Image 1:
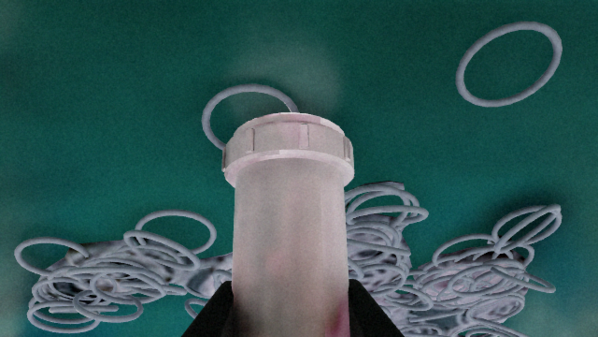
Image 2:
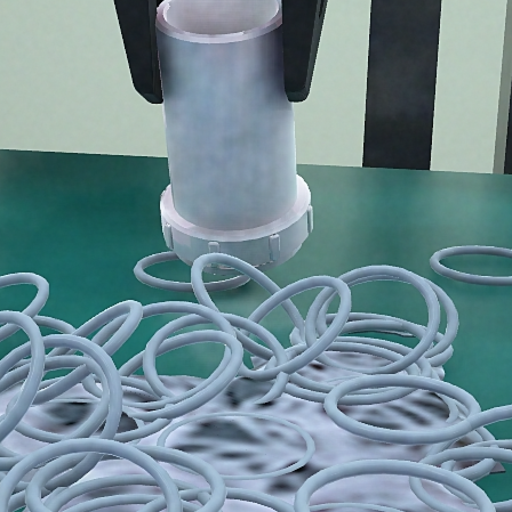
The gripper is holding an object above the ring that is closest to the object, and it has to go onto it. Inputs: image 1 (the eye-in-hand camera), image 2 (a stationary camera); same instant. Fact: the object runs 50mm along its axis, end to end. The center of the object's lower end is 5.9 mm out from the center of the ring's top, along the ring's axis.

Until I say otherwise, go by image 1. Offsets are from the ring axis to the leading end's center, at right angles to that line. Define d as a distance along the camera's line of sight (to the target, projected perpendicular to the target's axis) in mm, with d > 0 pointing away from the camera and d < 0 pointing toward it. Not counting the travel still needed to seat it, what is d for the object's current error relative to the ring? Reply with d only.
-0.8
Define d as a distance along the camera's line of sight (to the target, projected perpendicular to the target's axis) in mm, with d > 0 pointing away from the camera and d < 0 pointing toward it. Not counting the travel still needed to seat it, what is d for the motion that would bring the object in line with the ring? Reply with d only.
0.8
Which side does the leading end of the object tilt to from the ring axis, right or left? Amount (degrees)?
3.4 degrees right
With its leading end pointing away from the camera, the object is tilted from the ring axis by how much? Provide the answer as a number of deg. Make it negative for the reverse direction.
-18.5
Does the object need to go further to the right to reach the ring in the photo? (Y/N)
N
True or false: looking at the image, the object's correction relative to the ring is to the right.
False
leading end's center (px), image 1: (289,138)
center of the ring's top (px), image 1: (251,125)
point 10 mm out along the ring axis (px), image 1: (252,155)
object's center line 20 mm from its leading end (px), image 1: (289,219)
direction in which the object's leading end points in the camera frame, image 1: [-0.01, -0.92, 0.38]
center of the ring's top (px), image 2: (193,266)
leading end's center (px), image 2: (238,239)
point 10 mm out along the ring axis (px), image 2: (194,219)
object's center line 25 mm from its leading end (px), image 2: (230,132)
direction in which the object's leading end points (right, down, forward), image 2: [0.04, 0.81, 0.59]
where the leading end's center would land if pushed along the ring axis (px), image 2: (237,267)
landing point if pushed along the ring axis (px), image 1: (287,120)
